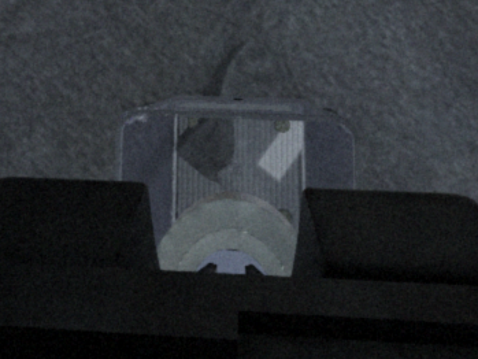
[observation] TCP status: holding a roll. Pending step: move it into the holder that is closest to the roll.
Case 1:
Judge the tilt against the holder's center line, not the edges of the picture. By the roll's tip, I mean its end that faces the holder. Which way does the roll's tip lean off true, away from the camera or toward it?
Away
